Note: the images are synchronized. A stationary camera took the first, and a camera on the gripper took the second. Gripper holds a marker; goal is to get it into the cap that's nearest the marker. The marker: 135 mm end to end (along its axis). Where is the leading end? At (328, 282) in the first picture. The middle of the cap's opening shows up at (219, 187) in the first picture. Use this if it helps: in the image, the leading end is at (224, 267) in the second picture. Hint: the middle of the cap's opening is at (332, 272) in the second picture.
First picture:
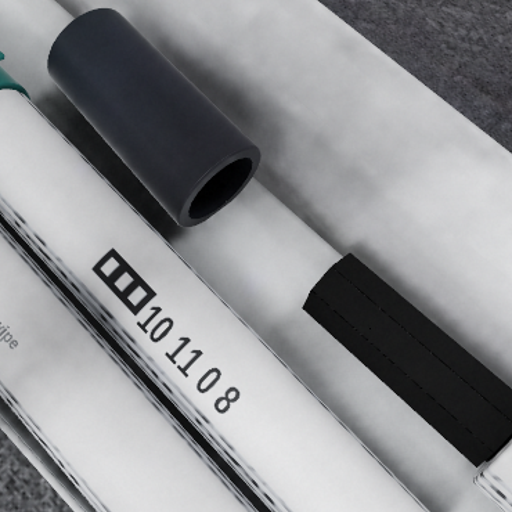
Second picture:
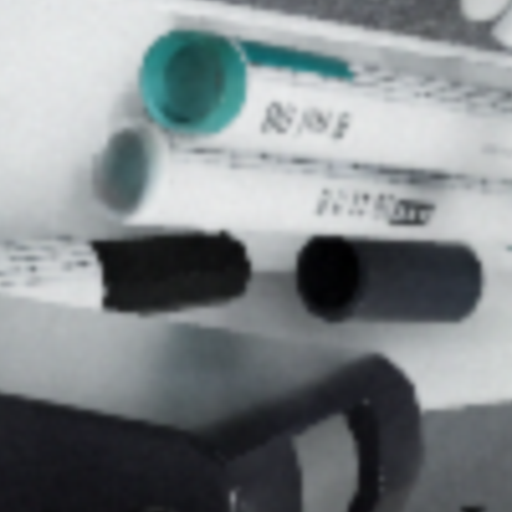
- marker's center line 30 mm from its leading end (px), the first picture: (465, 401)
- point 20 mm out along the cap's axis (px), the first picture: (294, 266)
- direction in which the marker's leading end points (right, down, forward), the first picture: [-0.69, -0.63, 0.35]
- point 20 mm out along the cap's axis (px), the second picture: (263, 267)
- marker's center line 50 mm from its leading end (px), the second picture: (13, 290)
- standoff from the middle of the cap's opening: 25.5 mm
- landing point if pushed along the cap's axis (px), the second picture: (313, 273)
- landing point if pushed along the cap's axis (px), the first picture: (234, 183)

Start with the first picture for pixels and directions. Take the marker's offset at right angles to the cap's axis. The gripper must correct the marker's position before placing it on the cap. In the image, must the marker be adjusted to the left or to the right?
To the left

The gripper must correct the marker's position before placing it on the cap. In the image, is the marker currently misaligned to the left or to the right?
To the right

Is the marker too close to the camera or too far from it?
Too far

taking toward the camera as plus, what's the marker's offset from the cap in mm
-4.3 mm

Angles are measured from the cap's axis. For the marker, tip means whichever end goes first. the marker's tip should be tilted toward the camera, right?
yes

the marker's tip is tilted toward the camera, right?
no

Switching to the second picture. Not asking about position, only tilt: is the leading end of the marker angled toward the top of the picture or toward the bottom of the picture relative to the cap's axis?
up

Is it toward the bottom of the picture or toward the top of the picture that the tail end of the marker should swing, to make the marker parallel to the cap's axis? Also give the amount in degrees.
up, 7 degrees

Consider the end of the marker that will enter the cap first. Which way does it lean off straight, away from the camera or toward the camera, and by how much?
Away from the camera, 3°

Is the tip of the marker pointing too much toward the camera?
No
